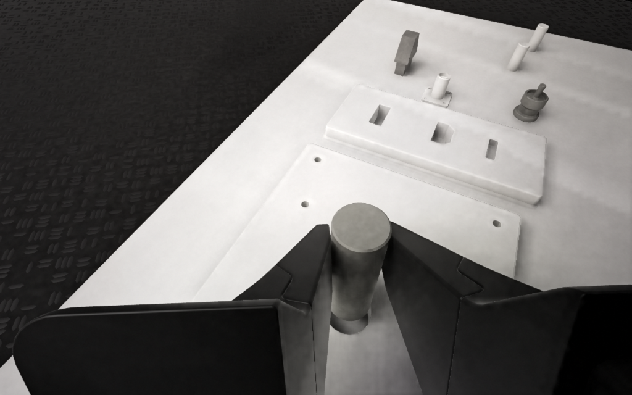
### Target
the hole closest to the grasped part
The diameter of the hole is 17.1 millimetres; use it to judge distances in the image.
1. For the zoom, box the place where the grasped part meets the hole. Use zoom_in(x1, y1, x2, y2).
zoom_in(260, 225, 430, 395)
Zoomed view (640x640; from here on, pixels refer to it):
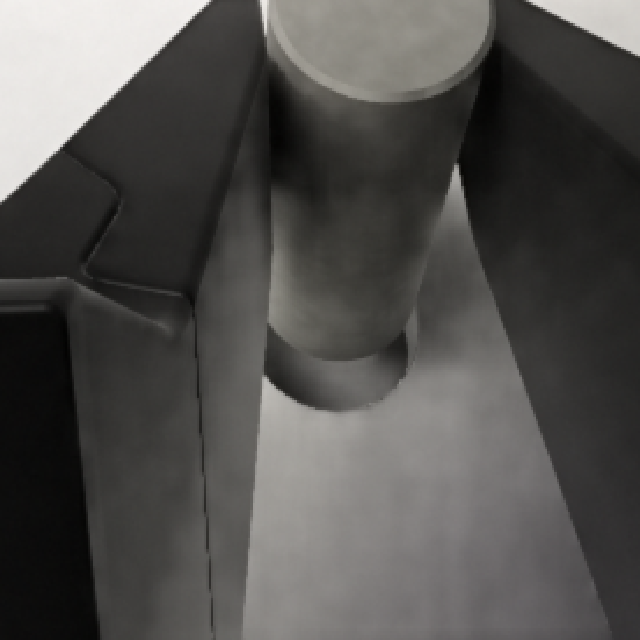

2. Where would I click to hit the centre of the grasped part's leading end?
(335, 282)

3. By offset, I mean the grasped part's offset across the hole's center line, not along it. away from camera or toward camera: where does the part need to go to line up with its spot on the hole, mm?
toward camera, 3.3 mm

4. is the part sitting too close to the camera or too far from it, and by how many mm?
too far from the camera, 3.3 mm

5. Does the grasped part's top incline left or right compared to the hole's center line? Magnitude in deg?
Left, 2°

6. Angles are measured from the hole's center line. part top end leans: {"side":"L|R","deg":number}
{"side":"L","deg":2}

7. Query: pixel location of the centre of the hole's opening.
(332, 320)

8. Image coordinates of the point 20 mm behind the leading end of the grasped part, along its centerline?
(350, 191)

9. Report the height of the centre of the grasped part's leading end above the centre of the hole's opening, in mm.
1.4 mm

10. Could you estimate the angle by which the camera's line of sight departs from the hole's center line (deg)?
21°
